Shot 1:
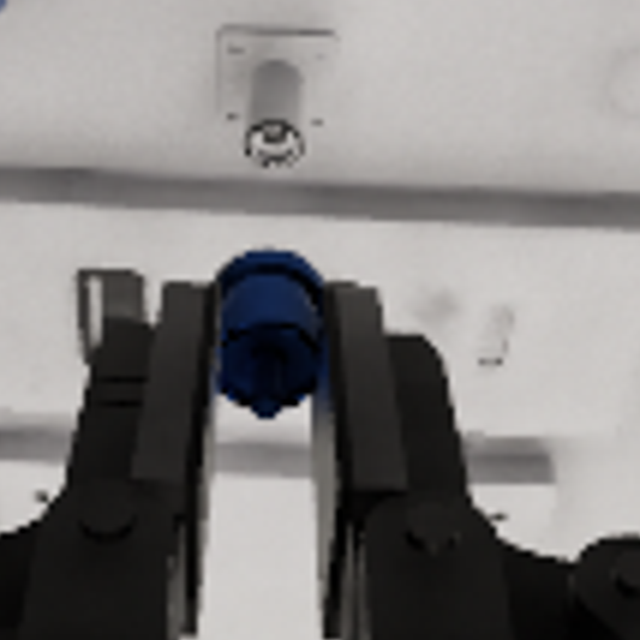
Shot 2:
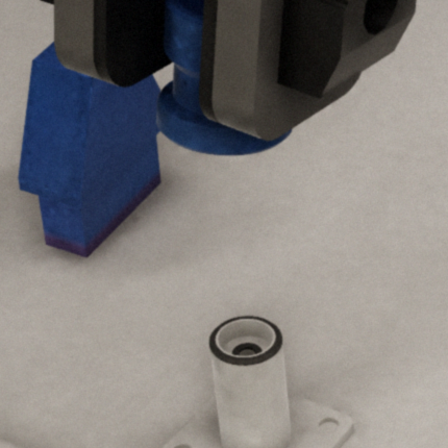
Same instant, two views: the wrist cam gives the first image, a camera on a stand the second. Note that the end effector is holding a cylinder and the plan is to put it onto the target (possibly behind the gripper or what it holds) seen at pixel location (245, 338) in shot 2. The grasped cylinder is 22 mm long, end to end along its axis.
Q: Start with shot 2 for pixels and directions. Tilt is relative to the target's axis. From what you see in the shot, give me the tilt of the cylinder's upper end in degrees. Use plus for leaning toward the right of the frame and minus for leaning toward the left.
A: 6.9°
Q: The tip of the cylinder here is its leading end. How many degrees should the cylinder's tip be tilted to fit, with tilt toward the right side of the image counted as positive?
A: 6.9°
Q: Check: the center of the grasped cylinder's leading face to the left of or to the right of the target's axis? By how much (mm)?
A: 0.0 mm
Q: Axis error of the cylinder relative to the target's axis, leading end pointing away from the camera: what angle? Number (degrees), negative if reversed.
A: -7.2
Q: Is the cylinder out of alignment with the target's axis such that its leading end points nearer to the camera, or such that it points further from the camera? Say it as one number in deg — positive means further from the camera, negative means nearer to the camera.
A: -7.2
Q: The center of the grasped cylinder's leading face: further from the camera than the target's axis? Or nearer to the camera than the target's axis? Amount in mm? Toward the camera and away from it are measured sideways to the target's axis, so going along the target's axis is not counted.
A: 0.1 mm nearer
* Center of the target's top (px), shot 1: (273, 147)
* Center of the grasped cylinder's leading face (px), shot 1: (267, 294)
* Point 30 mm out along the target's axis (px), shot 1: (267, 296)
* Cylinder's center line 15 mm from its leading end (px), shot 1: (266, 368)
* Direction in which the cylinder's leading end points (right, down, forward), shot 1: [0.05, -0.46, 0.88]
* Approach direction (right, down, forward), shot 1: [0.07, -0.61, 0.79]
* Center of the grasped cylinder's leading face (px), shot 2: (224, 127)
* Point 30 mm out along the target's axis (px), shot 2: (224, 122)
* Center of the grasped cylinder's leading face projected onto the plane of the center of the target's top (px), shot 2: (244, 338)
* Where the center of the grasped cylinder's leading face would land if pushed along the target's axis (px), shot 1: (273, 147)
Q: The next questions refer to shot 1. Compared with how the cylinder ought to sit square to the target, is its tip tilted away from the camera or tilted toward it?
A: Away from the camera
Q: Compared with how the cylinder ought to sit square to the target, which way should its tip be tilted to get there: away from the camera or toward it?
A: Toward it
